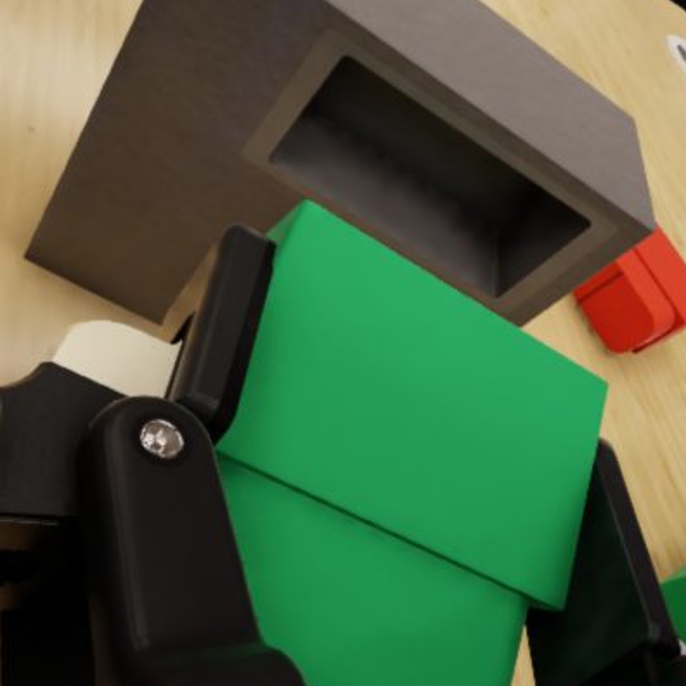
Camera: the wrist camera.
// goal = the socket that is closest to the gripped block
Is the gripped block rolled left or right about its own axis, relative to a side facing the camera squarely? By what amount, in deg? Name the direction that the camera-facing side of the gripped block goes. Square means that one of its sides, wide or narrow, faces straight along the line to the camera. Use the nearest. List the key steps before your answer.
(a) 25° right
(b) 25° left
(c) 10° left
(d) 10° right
Across its leading end, its midline runs from (269, 229) to (552, 395)
Square to the camera, that would run from (258, 260) to (590, 379)
So it's rolled about 25° right
=> a
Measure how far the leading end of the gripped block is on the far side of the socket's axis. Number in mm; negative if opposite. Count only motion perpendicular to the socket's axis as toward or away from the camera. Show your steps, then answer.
Leading end at (421, 318), socket at (430, 192)
Gap along the axis ≈ 36.3 mm
Pushed straight in, it lands at (439, 192)
Its miss has a component of 1.1 px toward the camera
Scale that way ≈ 3.61 px/mm
Offset = 1.1 / 3.61 = 0.3 mm
=> -0.3
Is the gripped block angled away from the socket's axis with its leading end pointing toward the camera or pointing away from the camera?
Toward
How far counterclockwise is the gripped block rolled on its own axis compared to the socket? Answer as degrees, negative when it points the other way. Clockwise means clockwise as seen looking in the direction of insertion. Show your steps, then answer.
Across its leading end, its midline runs from (269, 229) to (552, 395)
Matched to the socket, that would run from (270, 229) to (552, 395)
So it's rolled about 0°
=> 0
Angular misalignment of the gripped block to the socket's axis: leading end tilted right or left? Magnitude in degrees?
Right, 10°
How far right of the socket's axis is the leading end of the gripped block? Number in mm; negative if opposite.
+2.0
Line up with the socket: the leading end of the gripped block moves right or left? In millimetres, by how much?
Left, 2.0 mm
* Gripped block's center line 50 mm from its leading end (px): (316, 617)
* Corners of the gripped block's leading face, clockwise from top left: (240, 256), (306, 196), (612, 384), (503, 404)
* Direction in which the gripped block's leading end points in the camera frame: [0.32, -0.81, 0.49]
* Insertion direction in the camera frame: [0.12, -0.67, 0.73]
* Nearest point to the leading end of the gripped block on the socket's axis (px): (410, 318)
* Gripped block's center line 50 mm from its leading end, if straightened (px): (381, 612)
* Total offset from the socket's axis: 2.0 mm
